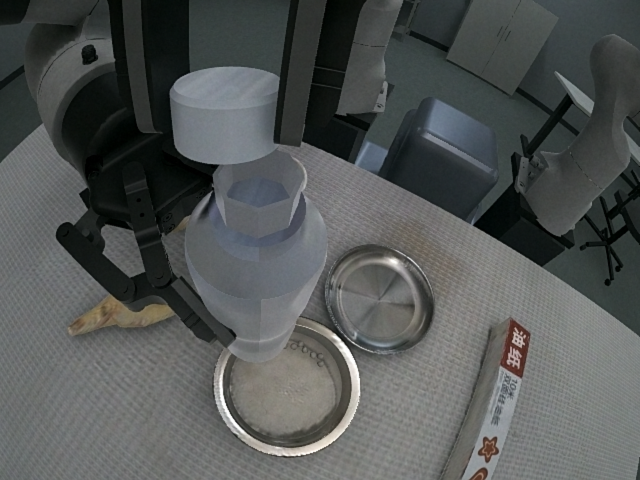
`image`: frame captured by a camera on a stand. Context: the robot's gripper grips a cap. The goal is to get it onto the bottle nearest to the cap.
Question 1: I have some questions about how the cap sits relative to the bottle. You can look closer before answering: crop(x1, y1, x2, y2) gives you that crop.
crop(150, 40, 360, 250)
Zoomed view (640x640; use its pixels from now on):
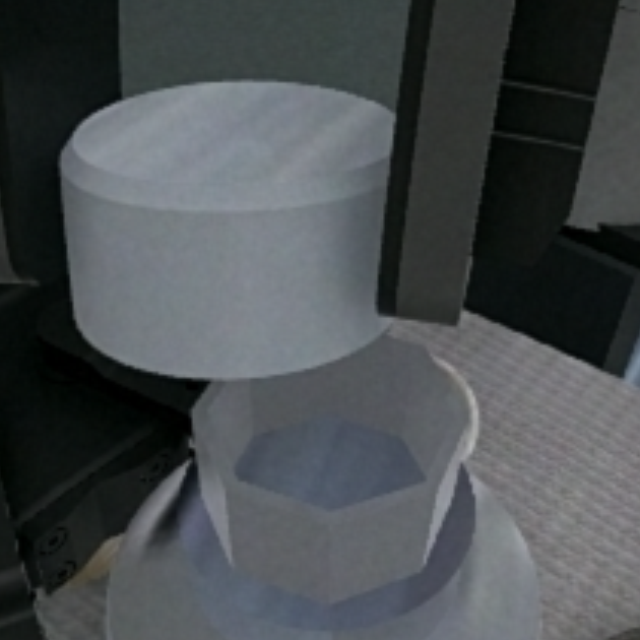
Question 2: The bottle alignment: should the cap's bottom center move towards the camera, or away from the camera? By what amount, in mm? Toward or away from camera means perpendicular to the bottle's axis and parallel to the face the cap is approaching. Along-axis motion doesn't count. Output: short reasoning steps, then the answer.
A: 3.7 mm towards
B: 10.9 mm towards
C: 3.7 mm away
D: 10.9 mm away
Bottom at x=237, y=289, bottle at x=330, y=410
Gap along the axis ≈ 5.7 mm
Pushed straight on, it lands at x=239, y=333
Its miss has a component of 79.0 px away from the camera
Scale that way ≈ 7.23 px/mm
Offset = 79.0 / 7.23 = 10.9 mm
So: B
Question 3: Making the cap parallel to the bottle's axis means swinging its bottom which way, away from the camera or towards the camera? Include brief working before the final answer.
If it were straight, the cap would be seen about 51° from end-on
It's seen about 62° from end-on
Its top leans 62 - 51 = 11° away from the camera, so its bottom points towards the camera
So: Away
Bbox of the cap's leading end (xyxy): [74, 222, 400, 379]
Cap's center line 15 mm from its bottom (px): x=239, y=141
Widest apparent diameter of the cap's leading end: 325 px
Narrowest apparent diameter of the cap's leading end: 157 px
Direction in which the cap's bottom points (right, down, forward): [-0.17, 0.67, 0.73]
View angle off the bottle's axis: 43°
